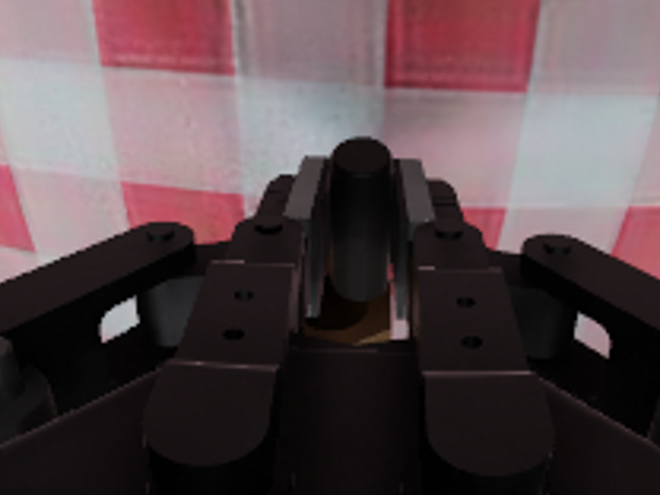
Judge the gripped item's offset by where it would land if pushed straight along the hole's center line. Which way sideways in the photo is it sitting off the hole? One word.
right
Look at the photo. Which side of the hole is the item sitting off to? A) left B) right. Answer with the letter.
B
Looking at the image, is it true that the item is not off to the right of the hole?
No
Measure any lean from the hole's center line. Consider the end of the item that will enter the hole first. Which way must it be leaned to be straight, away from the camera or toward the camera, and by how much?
Toward the camera, 5.3°
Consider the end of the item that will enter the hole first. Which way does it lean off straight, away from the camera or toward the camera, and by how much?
Away from the camera, 5.3°
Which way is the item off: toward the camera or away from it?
Away from the camera, 3.0 mm.
